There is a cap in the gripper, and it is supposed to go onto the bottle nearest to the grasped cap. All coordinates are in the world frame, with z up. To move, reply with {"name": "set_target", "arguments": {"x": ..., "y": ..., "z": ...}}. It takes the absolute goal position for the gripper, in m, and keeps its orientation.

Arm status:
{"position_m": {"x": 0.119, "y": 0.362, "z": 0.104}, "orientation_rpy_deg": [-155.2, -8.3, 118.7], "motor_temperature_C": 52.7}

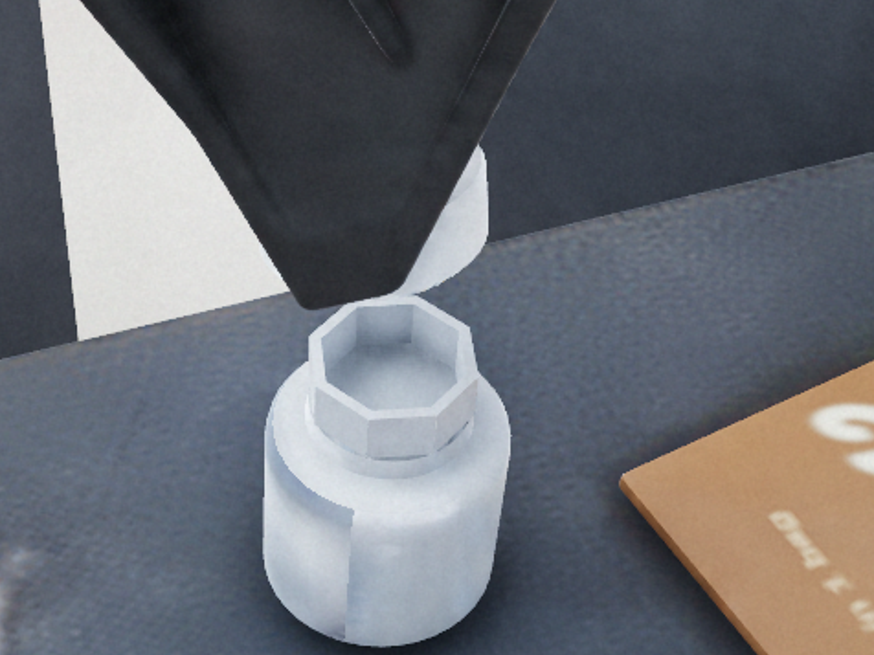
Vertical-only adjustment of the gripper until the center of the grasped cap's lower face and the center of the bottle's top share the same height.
{"name": "set_target", "arguments": {"x": 0.119, "y": 0.362, "z": 0.085}}
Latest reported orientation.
[-155.2, -8.3, 118.7]
